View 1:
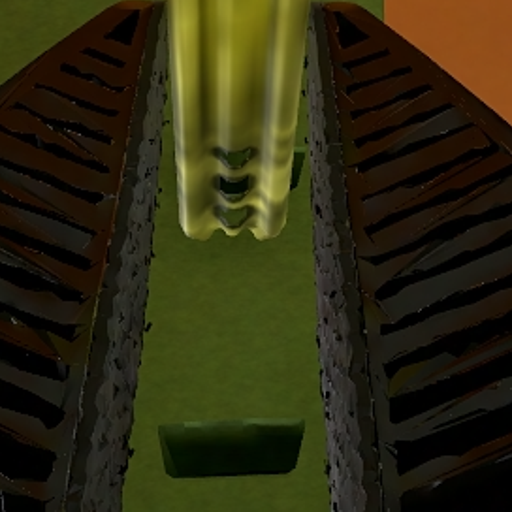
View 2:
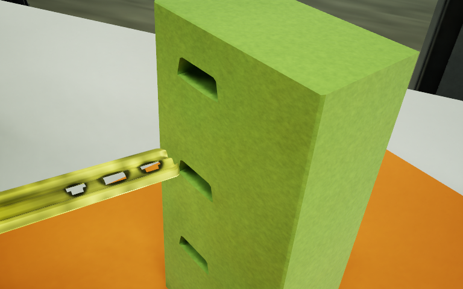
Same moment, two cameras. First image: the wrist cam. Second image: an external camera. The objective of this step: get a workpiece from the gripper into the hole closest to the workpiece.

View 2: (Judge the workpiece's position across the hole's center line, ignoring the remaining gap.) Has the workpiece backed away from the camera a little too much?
No
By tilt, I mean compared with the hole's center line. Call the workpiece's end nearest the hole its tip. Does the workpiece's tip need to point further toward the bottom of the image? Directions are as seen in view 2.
No
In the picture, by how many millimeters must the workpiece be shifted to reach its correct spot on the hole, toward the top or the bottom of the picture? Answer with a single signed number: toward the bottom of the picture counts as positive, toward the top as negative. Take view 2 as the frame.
+8.8 mm
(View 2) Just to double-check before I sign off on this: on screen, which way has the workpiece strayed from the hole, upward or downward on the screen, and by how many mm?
Upward, 8.8 mm
